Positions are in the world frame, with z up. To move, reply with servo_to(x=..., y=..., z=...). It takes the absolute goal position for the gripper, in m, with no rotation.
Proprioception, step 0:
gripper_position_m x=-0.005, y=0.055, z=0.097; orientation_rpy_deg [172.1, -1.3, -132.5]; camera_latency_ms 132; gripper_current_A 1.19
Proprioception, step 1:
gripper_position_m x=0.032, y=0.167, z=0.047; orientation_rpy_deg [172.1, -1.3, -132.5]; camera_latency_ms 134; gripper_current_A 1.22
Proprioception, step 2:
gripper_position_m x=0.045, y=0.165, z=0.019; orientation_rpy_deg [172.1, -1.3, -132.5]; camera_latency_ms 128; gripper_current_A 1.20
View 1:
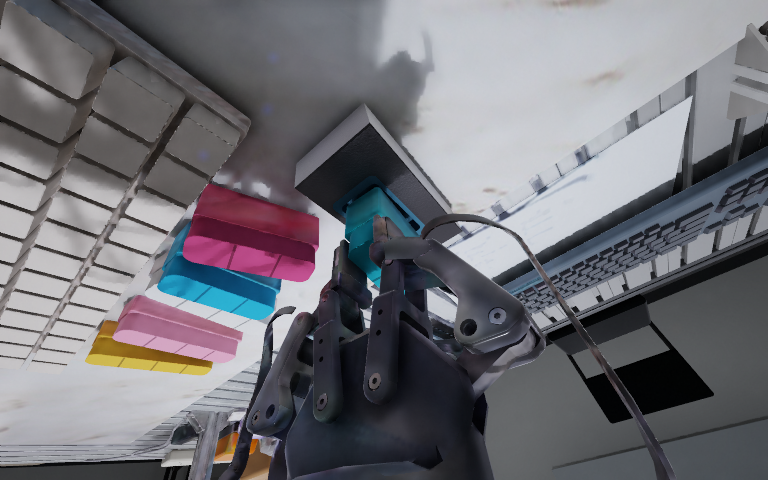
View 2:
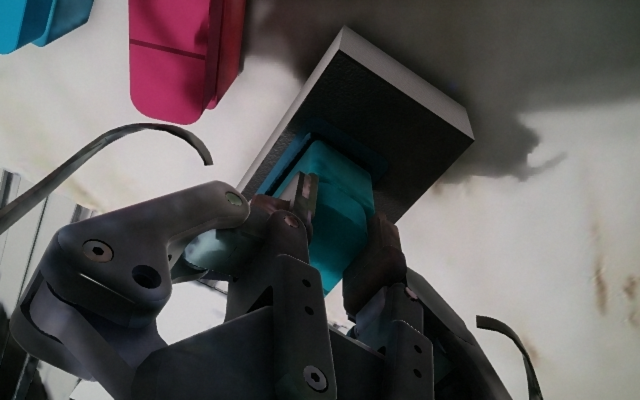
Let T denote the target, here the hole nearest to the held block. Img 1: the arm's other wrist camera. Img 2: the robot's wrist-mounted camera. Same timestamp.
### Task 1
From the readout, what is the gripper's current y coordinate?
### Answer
0.165
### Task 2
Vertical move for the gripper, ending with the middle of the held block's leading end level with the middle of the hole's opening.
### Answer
servo_to(x=0.045, y=0.165, z=0.012)
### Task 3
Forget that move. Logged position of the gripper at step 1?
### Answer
x=0.032, y=0.167, z=0.047
